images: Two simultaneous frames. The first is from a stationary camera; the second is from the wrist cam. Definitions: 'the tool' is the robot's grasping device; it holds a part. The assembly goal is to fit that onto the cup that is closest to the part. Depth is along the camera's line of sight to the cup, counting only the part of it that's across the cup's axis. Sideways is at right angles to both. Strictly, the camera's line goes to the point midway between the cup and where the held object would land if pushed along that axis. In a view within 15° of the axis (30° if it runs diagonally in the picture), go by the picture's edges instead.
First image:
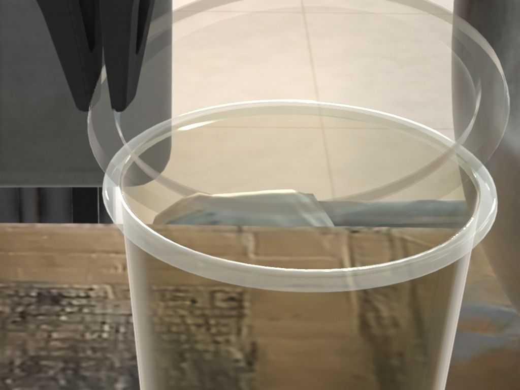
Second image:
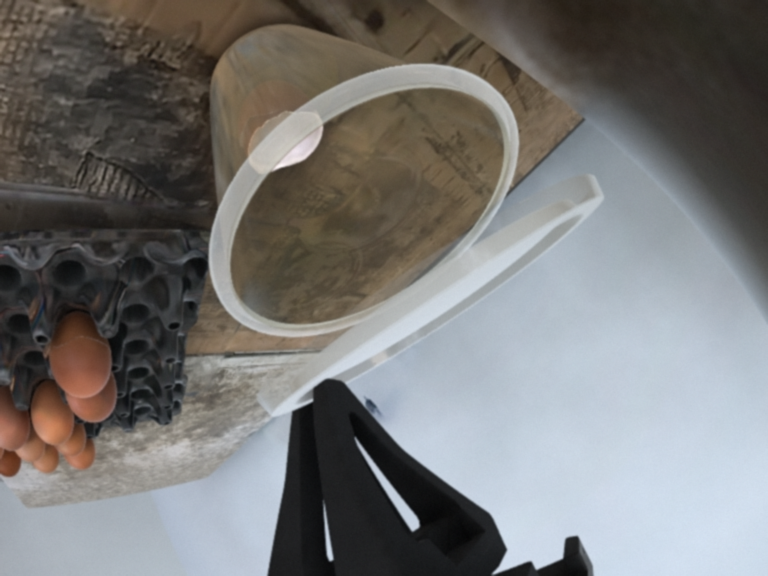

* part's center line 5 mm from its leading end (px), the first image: (296, 89)
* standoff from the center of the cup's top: 24.6 mm
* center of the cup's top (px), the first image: (300, 179)

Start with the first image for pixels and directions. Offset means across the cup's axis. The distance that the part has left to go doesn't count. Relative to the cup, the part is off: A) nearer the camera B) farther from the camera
A

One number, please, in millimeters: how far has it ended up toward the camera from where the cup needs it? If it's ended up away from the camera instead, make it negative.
+4.2 mm
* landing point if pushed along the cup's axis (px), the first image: (293, 186)
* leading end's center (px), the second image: (435, 302)
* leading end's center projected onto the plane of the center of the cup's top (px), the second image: (392, 243)
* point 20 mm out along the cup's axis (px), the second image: (425, 285)
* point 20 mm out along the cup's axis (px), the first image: (303, 113)

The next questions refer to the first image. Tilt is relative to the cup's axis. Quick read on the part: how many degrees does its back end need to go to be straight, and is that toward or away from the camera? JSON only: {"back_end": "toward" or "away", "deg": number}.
{"back_end": "away", "deg": 11.1}

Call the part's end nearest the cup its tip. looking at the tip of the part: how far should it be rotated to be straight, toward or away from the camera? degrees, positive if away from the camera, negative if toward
-11.1°

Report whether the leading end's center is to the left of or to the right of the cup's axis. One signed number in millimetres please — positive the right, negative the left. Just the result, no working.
-1.7

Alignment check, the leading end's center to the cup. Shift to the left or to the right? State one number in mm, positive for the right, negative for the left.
1.7
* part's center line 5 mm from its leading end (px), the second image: (444, 316)

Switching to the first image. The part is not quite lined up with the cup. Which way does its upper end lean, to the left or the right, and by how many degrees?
To the left, 5.3°

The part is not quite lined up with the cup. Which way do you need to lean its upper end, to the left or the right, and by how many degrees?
To the right, 5.3°
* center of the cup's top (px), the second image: (389, 236)
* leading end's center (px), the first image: (297, 104)
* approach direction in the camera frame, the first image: [-0.03, 0.89, 0.46]

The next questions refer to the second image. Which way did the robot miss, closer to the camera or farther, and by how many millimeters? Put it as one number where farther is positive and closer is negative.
+4.5 mm

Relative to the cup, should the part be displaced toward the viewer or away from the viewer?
Toward the viewer
